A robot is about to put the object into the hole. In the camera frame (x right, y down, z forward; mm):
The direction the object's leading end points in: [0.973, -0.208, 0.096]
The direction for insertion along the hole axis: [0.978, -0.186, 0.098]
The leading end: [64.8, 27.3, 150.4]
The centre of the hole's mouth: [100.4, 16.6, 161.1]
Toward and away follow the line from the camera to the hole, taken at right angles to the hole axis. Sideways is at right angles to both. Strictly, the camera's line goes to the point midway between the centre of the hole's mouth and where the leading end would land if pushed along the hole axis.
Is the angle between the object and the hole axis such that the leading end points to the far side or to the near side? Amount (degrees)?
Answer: 0°
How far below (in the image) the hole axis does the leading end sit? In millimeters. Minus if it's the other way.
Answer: 5.4
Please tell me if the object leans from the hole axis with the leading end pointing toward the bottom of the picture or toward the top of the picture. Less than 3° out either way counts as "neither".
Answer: neither
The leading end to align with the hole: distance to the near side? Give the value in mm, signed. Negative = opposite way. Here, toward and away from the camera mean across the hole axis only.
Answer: -5.8
